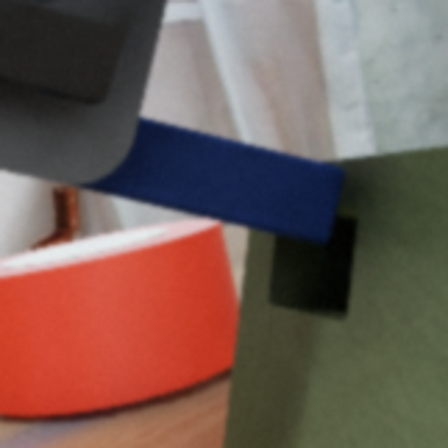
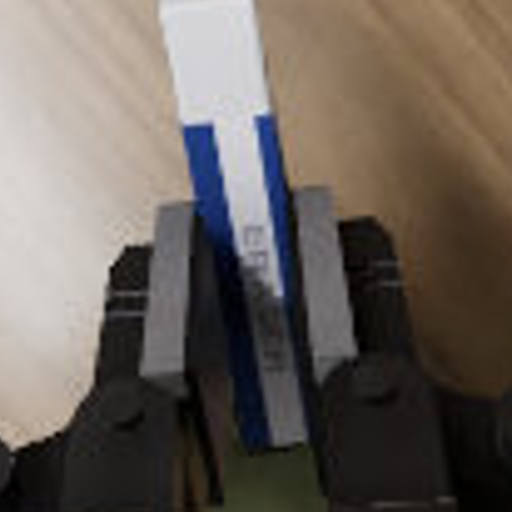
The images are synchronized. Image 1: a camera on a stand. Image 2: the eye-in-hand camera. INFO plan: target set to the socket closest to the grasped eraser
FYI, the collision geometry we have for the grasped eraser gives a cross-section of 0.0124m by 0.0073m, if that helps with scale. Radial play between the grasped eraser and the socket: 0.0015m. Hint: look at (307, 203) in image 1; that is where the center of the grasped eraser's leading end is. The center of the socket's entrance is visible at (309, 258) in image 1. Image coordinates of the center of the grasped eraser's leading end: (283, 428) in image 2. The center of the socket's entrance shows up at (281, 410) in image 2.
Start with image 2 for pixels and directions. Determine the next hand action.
Tilt the grasped eraser's rear end 5° away from the viewer, pivoting on its leading end. Roll it 5° anticlockwise, as seen from its rear end. Shift the grasped eraser 5.3 mm away from the viewer. Then push it straight in.
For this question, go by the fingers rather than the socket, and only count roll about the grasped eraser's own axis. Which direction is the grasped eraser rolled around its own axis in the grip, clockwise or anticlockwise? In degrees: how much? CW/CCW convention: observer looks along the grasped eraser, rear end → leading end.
1° clockwise
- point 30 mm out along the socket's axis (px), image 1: (7, 215)
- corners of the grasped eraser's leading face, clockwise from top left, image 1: (287, 165), (349, 168), (330, 247), (271, 232)
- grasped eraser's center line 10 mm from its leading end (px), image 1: (212, 179)
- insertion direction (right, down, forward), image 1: [0.98, 0.15, 0.14]
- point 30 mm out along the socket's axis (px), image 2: (251, 248)
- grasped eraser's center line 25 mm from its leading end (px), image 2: (261, 300)
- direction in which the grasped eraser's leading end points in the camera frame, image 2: [0.18, 0.86, 0.47]
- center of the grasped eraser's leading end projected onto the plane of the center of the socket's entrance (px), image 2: (284, 432)
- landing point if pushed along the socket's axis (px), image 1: (315, 204)
